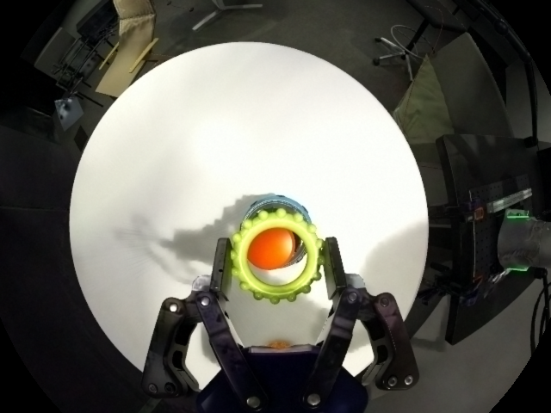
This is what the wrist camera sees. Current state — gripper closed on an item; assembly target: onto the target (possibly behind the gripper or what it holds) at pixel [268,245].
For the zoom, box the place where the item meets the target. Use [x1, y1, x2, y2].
[220, 190, 350, 320]
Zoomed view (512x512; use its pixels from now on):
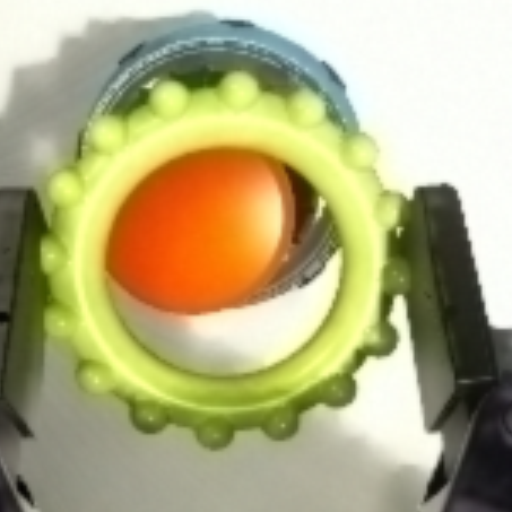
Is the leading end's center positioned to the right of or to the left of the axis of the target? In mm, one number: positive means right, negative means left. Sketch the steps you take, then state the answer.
Leading end at (223, 258), target at (187, 216)
Gap along the axis ≈ 3.6 mm
Pushed straight on, it lands at (224, 254)
Its miss has a component of 36.1 px right
Scale that way ≈ 5.28 px/mm
Offset = 36.1 / 5.28 = 6.8 mm
So: 6.8
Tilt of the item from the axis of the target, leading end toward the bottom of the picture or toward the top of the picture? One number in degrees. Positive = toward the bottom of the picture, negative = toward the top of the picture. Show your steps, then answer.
Leading end at (223, 258)
10 mm back along its center line: (225, 268)
If it were straight, that would be at (220, 269)
The difference has a component of 0.7 px toward the top of the picture
At about 5.61 px/mm, that's 0.7 / 5.61 = 0.1 mm
Its rear end leans asin(0.1 / 10) = 1° that way, so its leading end points toward the bottom of the picture
So: 1
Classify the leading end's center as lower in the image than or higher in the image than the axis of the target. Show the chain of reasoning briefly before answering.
Leading end at (223, 258), target at (187, 216)
Gap along the axis ≈ 3.6 mm
Pushed straight on, it lands at (224, 254)
Its miss has a component of 37.6 px toward the bottom of the picture
Scale that way ≈ 5.18 px/mm
Offset = 37.6 / 5.18 = 7.3 mm
So: Lower
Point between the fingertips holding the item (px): (223, 186)
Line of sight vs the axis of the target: 10°
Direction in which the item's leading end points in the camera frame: [-0.03, 0.06, 1.00]
